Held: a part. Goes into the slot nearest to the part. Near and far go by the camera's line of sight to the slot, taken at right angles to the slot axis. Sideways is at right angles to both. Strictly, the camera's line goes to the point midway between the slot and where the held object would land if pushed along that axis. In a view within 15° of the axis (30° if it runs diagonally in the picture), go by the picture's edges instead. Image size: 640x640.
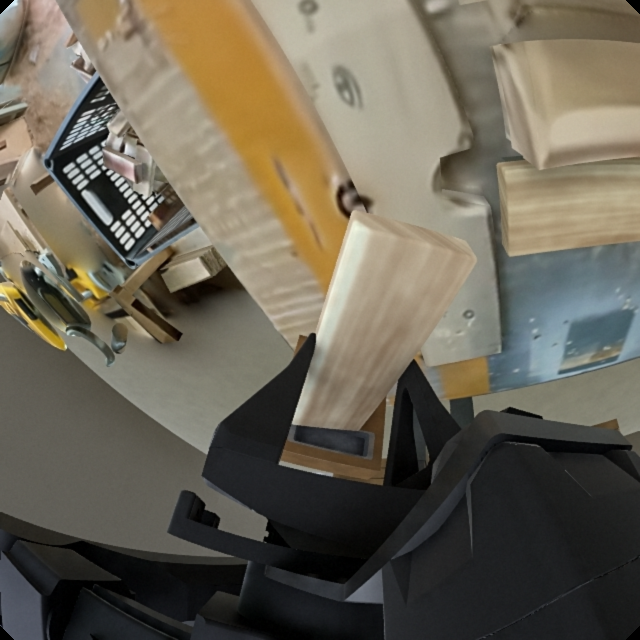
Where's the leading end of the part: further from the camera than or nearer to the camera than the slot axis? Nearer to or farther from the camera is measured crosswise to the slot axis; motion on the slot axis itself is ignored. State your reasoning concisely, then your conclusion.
Leading end at (325, 419), slot at (332, 437)
Gap along the axis ≈ 1.3 mm
Pushed straight in, it lands at (325, 420)
Its miss has a component of 10.2 px further from the camera
Scale that way ≈ 1.29 px/mm
Offset = 10.2 / 1.29 = 7.9 mm
So: further
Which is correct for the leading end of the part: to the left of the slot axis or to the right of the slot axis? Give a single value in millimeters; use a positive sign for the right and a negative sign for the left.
-11.0
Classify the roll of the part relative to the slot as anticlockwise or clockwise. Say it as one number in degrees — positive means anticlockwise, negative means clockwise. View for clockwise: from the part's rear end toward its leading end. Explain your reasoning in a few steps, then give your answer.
Across its leading end, its midline runs from (291, 415) to (358, 422)
Matched to the slot, that would run from (292, 411) to (358, 427)
So it's rolled about 9° anticlockwise
So: 9
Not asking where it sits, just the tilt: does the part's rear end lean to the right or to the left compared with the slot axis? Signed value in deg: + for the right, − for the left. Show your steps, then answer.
Leading end at (325, 419)
50 mm back along its center line: (345, 383)
If it were straight, that would be at (345, 385)
The difference has a component of 1.7 px to the left
At about 1.76 px/mm, that's 1.7 / 1.76 = 1.0 mm
Its rear end leans asin(1.0 / 50) = 1° that way, so its leading end points to the right
So: -1
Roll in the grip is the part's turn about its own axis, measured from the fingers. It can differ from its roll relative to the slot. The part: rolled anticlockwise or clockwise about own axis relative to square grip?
anticlockwise
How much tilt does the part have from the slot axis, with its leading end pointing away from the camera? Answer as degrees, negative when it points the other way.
-1
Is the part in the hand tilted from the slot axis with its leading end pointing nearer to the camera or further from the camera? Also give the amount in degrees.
nearer, 1 degree
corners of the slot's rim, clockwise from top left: (298, 416), (369, 433), (367, 457), (293, 440)
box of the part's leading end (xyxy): [290, 406, 358, 431]
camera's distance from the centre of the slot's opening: 21.4 cm
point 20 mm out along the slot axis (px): (340, 427)
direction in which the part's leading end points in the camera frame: [-0.21, 0.68, 0.71]
